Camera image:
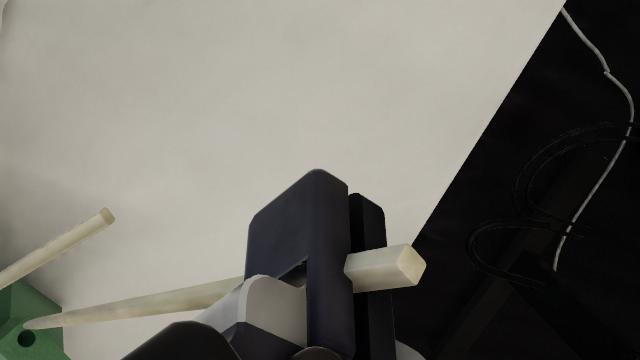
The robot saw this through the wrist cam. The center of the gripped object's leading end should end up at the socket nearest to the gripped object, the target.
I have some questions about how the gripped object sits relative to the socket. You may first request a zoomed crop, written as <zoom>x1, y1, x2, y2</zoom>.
<zoom>0, 260, 100, 360</zoom>
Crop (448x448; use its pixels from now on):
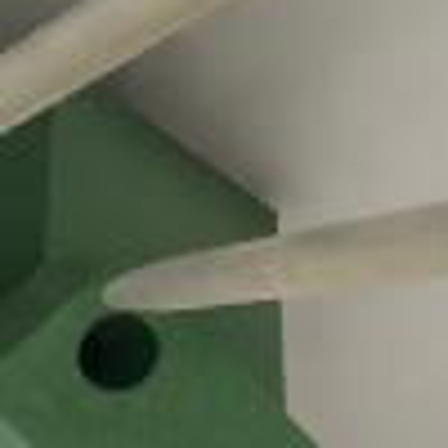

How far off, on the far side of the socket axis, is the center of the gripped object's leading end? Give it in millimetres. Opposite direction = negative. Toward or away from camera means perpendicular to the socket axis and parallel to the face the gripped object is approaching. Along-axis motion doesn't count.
0
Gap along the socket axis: 0 mm
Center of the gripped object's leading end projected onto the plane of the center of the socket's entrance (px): [113, 293]

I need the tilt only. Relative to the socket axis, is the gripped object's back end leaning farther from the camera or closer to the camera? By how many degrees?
1° closer
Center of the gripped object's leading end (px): [113, 293]
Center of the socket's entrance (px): [118, 352]
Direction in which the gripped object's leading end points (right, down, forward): [-0.60, 0.21, 0.77]
